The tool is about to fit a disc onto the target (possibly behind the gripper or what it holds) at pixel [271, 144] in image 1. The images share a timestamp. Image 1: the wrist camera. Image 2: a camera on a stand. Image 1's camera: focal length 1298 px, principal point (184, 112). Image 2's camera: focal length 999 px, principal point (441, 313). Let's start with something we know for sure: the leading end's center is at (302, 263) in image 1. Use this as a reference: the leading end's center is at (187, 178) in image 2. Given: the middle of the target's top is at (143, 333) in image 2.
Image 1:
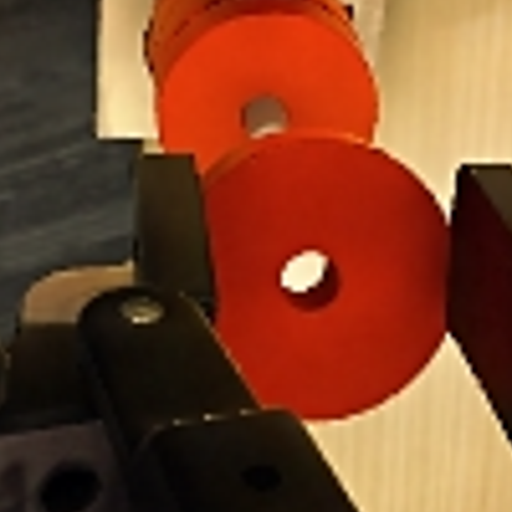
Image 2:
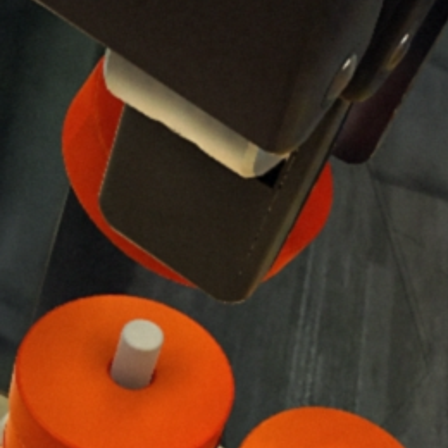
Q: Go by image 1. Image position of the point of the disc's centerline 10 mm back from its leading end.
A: (317, 282)
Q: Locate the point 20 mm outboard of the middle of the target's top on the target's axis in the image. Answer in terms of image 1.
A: (287, 206)
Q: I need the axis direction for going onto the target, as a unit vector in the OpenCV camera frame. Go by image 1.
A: [-0.05, -0.42, 0.91]
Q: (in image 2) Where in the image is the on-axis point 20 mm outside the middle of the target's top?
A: (169, 250)
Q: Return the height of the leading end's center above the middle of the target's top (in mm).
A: 34.9 mm
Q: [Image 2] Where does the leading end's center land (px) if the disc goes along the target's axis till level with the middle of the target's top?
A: (139, 332)
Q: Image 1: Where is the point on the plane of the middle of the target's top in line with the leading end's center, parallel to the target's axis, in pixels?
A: (273, 148)
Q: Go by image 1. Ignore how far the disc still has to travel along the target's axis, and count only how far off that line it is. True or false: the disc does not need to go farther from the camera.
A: True
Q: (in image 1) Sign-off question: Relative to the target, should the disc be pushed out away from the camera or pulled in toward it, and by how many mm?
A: In toward the camera, 0.6 mm
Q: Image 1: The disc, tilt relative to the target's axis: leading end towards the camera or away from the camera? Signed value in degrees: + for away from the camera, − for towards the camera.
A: 17
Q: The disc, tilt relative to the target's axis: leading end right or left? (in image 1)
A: left
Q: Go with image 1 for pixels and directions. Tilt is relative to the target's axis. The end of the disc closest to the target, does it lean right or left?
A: It leans left.
